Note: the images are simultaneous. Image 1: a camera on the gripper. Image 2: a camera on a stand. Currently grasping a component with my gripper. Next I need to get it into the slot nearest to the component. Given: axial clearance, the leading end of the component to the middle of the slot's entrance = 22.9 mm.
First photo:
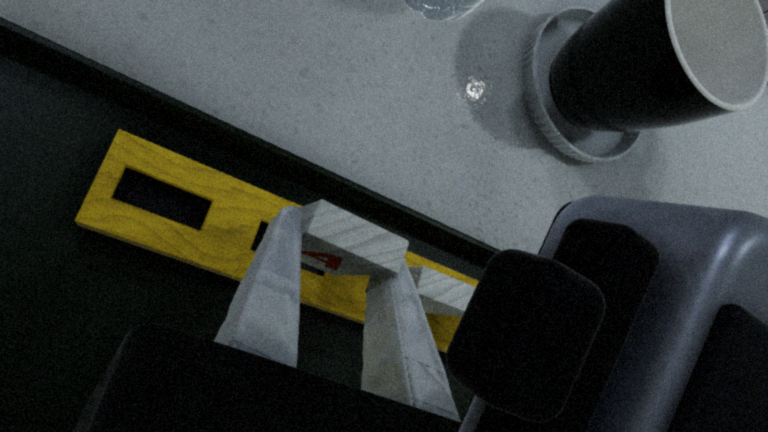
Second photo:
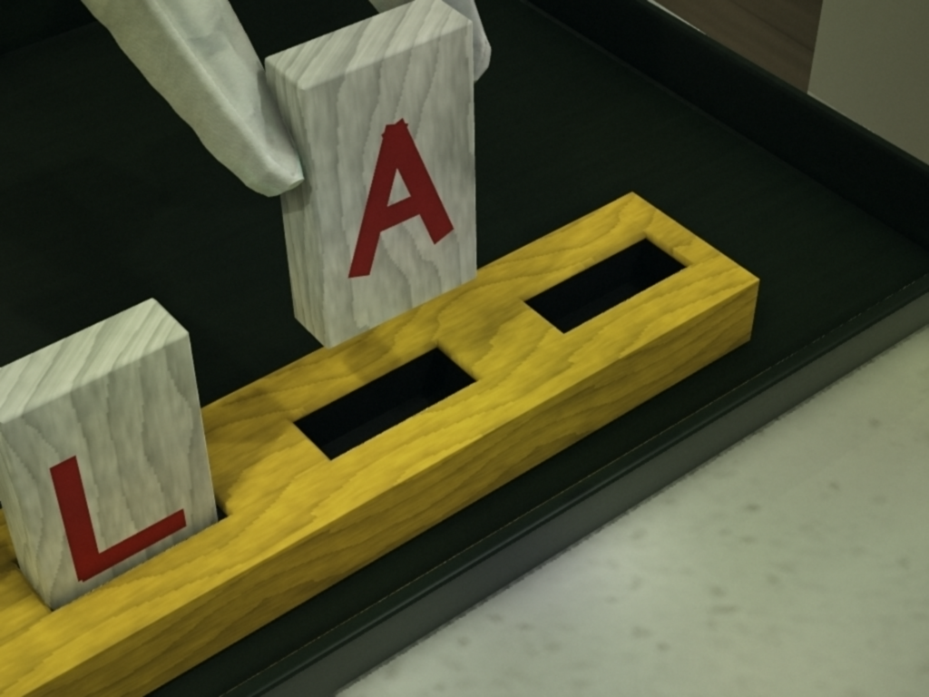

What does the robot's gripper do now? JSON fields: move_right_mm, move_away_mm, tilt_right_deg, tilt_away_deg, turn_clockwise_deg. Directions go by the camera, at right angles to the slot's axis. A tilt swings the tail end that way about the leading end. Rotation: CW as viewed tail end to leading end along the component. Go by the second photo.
{"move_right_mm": -1.1, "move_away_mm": -2.7, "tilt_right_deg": 1, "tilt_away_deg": 0, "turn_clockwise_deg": -2}
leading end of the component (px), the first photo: (303, 247)
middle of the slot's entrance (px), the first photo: (293, 249)
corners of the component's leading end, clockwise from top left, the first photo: (271, 216), (344, 249), (334, 276), (259, 244)
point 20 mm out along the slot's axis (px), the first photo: (307, 246)
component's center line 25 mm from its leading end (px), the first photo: (325, 243)
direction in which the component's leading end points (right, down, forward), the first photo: [-0.46, 0.11, 0.88]
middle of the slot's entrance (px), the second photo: (385, 397)
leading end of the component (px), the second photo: (387, 298)
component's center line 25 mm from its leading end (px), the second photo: (380, 190)
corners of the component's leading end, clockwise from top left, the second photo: (292, 318), (442, 248), (479, 279), (327, 353)
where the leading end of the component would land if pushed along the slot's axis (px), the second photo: (391, 387)
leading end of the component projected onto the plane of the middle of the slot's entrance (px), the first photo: (287, 250)
